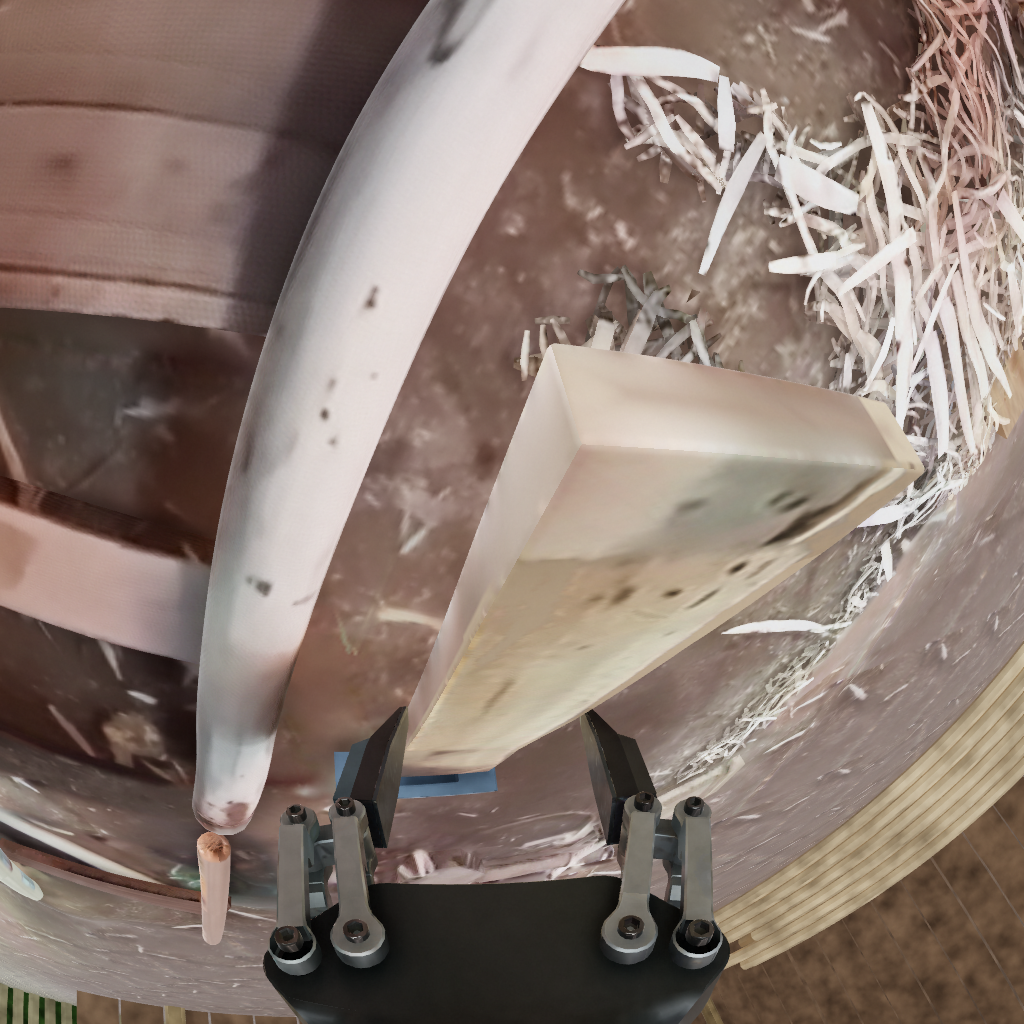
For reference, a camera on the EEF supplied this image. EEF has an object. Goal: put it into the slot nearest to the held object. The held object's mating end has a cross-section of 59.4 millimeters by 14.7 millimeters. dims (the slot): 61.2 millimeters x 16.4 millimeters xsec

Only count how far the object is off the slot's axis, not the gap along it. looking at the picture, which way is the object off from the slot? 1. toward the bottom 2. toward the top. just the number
2
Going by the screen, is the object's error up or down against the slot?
The error is up on the screen.
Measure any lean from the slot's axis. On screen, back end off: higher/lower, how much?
Higher, 2°
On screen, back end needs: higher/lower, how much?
Lower, 2°
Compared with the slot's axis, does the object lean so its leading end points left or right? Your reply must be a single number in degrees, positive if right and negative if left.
-1
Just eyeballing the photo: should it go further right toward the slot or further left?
It should go further left.
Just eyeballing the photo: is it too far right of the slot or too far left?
It's too far right.
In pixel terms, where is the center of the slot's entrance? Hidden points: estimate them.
(410, 772)
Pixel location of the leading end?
(441, 764)
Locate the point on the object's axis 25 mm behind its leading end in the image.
(447, 759)
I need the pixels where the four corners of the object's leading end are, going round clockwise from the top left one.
(393, 755), (486, 750), (489, 771), (395, 777)
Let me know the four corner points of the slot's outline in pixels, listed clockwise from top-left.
(361, 761), (456, 757), (458, 782), (363, 786)
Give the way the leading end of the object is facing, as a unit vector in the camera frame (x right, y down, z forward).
[-0.25, 0.55, 0.80]
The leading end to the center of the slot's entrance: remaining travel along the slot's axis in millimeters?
Can't tell exactly from nearly end-on: about 0 to 16 mm. A side view would help.
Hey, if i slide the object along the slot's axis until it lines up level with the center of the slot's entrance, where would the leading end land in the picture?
(439, 765)
